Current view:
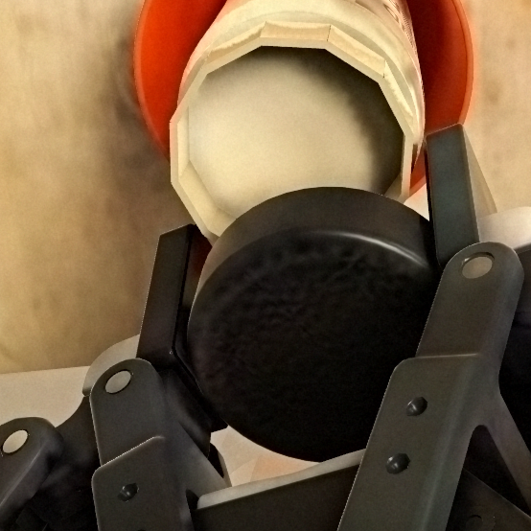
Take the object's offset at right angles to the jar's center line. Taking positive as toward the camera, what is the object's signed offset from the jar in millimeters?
-24.2 mm
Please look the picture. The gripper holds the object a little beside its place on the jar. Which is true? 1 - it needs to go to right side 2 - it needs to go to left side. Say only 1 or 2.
2
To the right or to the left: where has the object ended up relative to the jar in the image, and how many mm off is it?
To the right, 11.5 mm
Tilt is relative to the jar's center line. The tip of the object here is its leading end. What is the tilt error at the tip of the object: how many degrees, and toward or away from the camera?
7.4° toward the camera
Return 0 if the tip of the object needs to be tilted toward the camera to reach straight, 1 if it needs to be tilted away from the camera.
1
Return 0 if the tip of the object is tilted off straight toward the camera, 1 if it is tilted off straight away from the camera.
0
